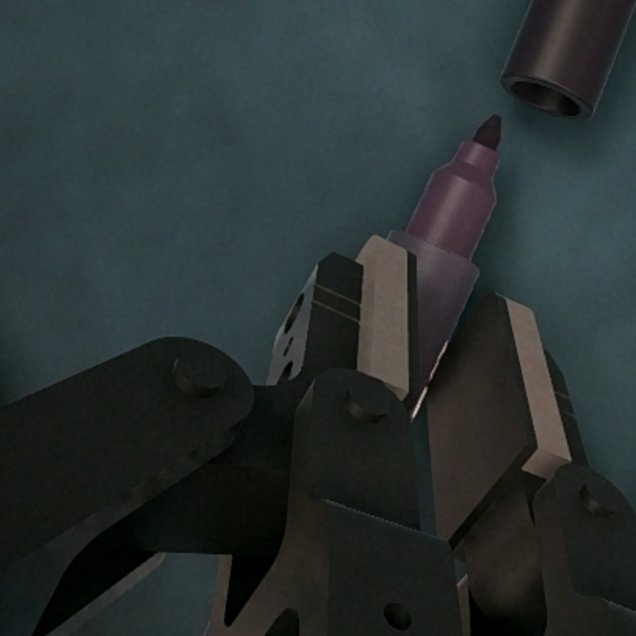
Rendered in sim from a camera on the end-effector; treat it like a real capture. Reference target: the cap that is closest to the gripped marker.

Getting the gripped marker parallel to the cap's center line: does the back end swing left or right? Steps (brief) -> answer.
Leading end at (497, 115)
20 mm back along its center line: (449, 221)
If it were straight, that would be at (454, 223)
The difference has a component of 6.1 px left
At about 5.91 px/mm, that's 6.1 / 5.91 = 1.0 mm
Its back end leans asin(1.0 / 20) = 3° that way, so its leading end points right
Answer: right
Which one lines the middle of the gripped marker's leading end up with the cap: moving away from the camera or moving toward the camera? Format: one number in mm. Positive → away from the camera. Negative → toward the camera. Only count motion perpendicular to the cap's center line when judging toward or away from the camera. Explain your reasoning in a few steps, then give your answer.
Leading end at (497, 115), cap at (545, 99)
Gap along the axis ≈ 6.9 mm
Pushed straight in, it lands at (512, 78)
Its miss has a component of 7.2 px toward the camera
Scale that way ≈ 1.79 px/mm
Offset = 7.2 / 1.79 = 4.0 mm
Answer: +4.0
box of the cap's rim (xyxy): [511, 82, 579, 115]
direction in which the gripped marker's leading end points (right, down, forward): [0.41, -0.91, 0.07]
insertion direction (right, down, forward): [0.37, -0.93, 0.05]
